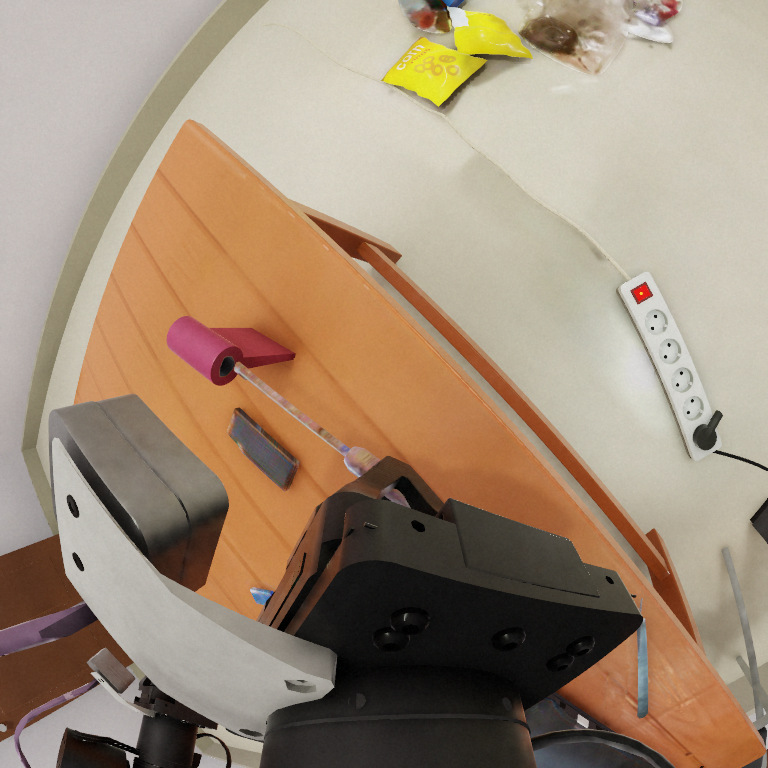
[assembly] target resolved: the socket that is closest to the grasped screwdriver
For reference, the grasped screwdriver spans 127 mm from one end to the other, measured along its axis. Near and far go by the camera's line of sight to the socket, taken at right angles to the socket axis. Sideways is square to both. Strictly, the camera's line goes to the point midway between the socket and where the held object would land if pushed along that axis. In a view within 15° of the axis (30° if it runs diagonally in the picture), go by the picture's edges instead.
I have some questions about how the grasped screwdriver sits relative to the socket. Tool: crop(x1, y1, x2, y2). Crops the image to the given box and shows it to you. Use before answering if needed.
crop(200, 320, 300, 420)
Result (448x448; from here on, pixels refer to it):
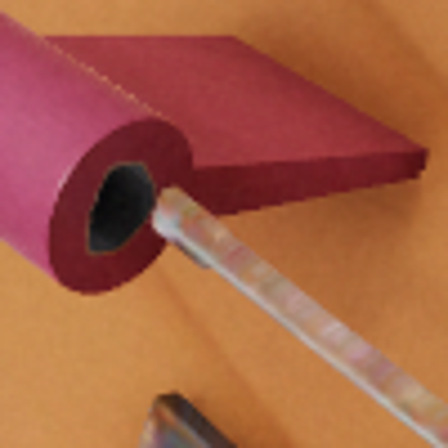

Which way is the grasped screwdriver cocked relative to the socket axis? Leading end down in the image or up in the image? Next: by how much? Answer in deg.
4.1° up

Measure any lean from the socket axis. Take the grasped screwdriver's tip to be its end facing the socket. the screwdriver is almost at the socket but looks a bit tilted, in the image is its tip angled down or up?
its tip is angled up.

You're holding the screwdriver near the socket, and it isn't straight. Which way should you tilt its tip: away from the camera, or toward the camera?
away

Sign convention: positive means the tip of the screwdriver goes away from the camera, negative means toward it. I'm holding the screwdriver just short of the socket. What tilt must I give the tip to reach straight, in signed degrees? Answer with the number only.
2.6

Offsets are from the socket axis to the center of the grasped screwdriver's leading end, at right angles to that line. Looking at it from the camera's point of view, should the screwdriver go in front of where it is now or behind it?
front

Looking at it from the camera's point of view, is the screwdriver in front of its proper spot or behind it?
behind
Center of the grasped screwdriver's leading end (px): (161, 204)
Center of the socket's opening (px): (122, 208)
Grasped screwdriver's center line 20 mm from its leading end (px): (280, 301)
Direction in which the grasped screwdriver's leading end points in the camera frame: [-0.80, -0.53, 0.28]
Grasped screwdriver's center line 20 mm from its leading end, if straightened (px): (284, 288)
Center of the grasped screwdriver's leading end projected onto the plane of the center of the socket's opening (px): (157, 201)
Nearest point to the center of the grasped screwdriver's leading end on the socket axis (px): (126, 210)
